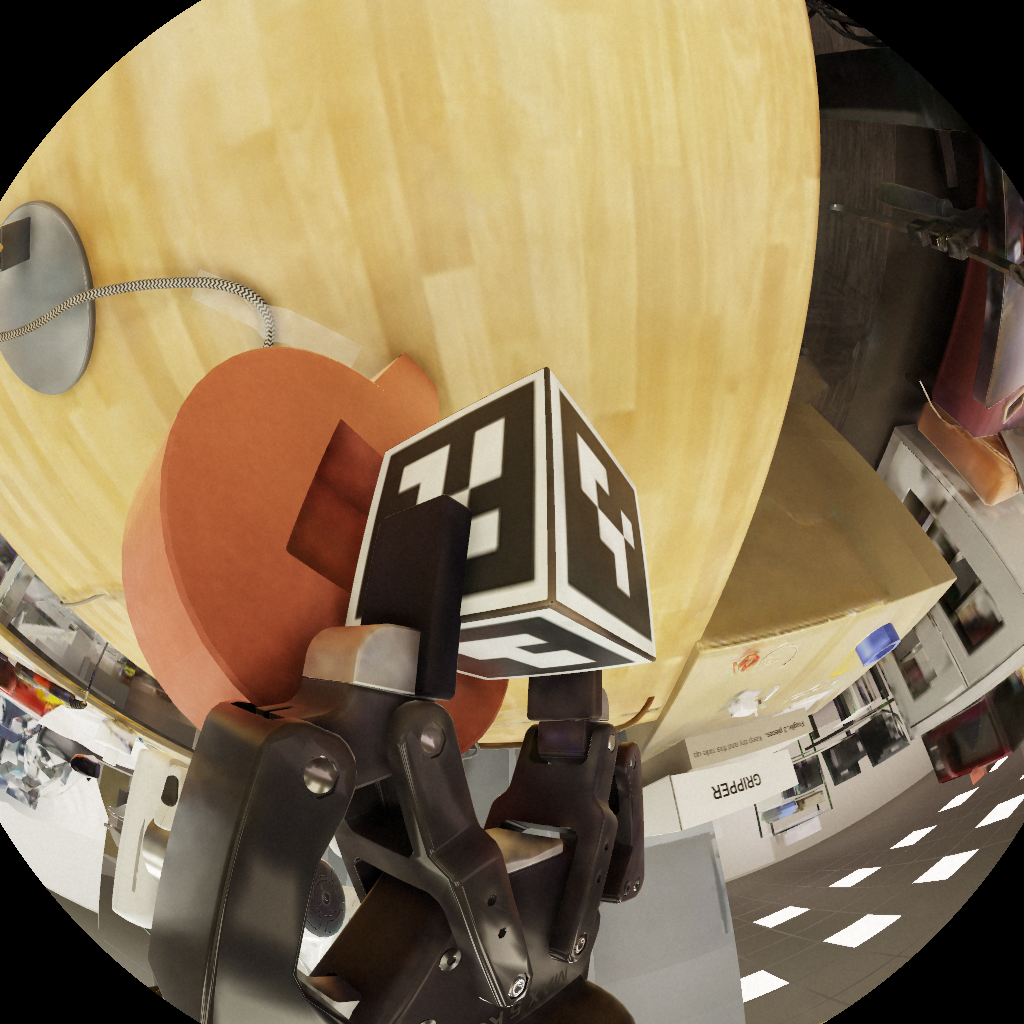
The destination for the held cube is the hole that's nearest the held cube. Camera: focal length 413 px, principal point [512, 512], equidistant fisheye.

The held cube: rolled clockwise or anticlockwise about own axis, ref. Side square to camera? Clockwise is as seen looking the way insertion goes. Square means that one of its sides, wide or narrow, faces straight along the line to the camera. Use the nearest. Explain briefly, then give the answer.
Across its leading end, its midline runs from [424, 664] to [446, 495]
Square to the camera, that would run from [460, 660] to [412, 484]
So it's rolled about 32° clockwise
Final answer: Clockwise
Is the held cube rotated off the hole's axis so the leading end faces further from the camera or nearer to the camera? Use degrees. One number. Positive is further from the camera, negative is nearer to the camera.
11
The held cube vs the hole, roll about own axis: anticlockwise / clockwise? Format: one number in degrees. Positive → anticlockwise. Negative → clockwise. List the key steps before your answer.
Across its leading end, its midline runs from [424, 664] to [446, 495]
Matched to the hole, that would run from [414, 660] to [453, 502]
So it's rolled about 8° anticlockwise
Final answer: 8
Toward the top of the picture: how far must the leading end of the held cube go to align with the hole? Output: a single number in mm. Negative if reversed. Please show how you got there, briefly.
Leading end at [435, 572], hole at [387, 529]
Gap along the axis ≈ 7.9 mm
Pushed straight in, it lands at [416, 582]
Its miss has a component of 60.4 px toward the bottom of the picture
Scale that way ≈ 3.21 px/mm
Offset = 60.4 / 3.21 = 18.8 mm
Final answer: 18.8
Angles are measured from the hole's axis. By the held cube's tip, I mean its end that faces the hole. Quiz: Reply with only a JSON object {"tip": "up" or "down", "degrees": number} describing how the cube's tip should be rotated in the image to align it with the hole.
{"tip": "down", "degrees": 8}
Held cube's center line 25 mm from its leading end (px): [502, 554]
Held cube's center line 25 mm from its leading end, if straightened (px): [503, 538]
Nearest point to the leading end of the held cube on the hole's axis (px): [404, 518]
